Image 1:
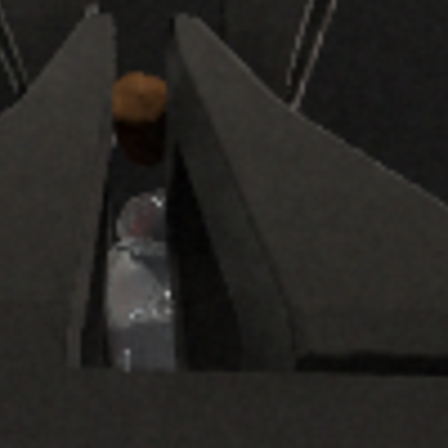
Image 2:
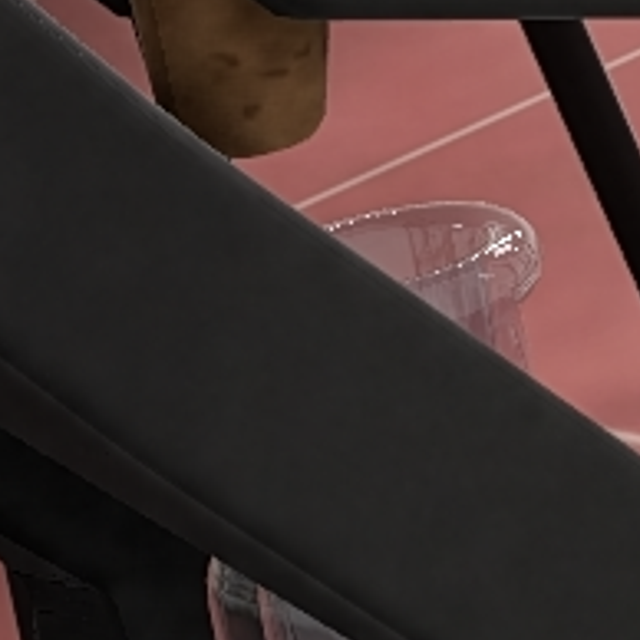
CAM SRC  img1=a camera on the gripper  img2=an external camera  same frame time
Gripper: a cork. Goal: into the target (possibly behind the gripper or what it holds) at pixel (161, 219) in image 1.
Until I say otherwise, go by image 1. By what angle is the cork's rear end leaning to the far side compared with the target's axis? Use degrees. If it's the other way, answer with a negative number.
-9
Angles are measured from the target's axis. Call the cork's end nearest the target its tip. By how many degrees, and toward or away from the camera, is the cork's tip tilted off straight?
9 degrees, away from the camera.
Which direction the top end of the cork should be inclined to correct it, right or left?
It should be inclined to the right.
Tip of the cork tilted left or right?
Right
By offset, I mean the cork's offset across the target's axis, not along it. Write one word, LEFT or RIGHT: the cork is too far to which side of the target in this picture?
LEFT
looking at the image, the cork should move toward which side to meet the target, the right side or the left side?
the right side
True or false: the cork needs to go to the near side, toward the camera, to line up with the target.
True
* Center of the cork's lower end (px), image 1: (148, 151)
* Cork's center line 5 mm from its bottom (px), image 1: (142, 124)
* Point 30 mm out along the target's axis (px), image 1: (149, 12)
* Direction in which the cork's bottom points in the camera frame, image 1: [0.18, 0.69, 0.70]
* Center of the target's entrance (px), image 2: (385, 251)
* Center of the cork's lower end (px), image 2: (243, 145)
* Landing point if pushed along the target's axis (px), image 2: (285, 311)
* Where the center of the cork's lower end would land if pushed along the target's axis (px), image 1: (150, 188)
